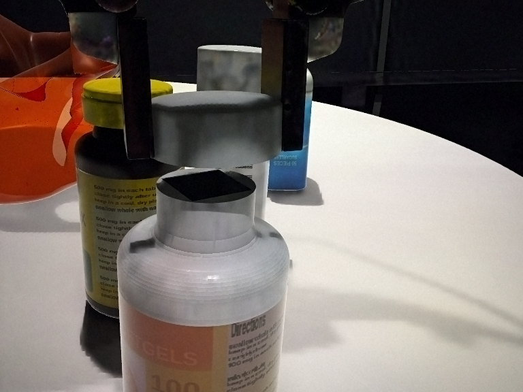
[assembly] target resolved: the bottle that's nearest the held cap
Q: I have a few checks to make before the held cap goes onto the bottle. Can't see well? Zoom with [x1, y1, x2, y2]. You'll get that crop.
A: [80, 50, 330, 300]
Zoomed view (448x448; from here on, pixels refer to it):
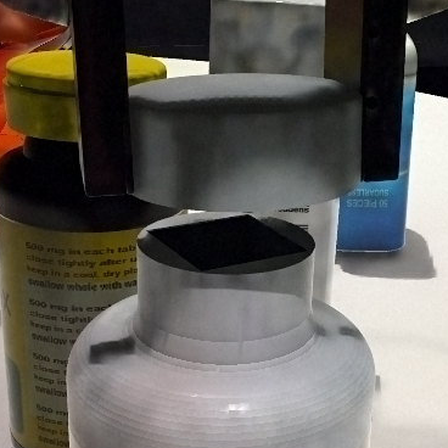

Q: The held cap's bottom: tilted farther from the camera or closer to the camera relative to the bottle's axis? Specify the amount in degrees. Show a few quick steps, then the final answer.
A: If it were straight, the held cap would be seen about 73° from end-on
It's seen about 75° from end-on
Its top leans 75 - 73 = 2° farther from the camera, so its bottom points closer to the camera
Answer: 2 deg closer

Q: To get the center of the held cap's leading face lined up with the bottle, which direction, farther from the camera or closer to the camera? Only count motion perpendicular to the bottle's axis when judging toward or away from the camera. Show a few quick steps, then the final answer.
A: Bottom at [243, 177], bottle at [226, 240]
Gap along the axis ≈ 12.1 mm
Pushed straight on, it lands at [241, 245]
Its miss has a component of 4.9 px closer to the camera
Scale that way ≈ 2.06 px/mm
Offset = 4.9 / 2.06 = 2.4 mm
Answer: farther
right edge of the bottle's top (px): [315, 242]
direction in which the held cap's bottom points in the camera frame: [0.00, 0.94, 0.34]
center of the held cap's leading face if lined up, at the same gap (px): [228, 173]
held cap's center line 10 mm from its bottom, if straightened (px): [245, 118]
